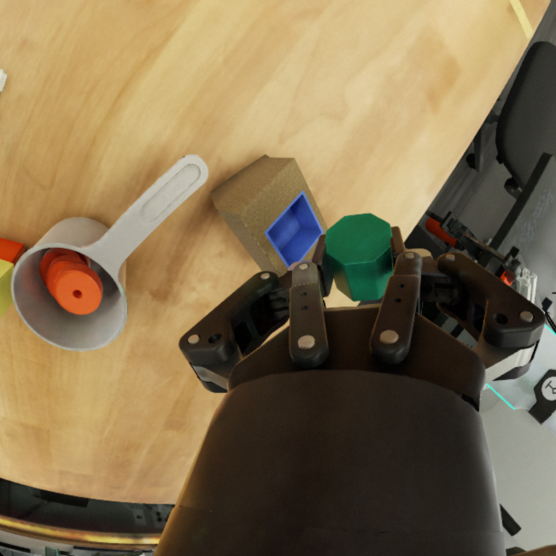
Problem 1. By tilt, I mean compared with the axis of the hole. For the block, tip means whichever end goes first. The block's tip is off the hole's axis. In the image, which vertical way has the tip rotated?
Up
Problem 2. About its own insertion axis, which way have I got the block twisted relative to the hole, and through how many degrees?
Clockwise, through 2.7 degrees.
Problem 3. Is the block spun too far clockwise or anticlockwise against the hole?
clockwise
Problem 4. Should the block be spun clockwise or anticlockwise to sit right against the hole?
anticlockwise
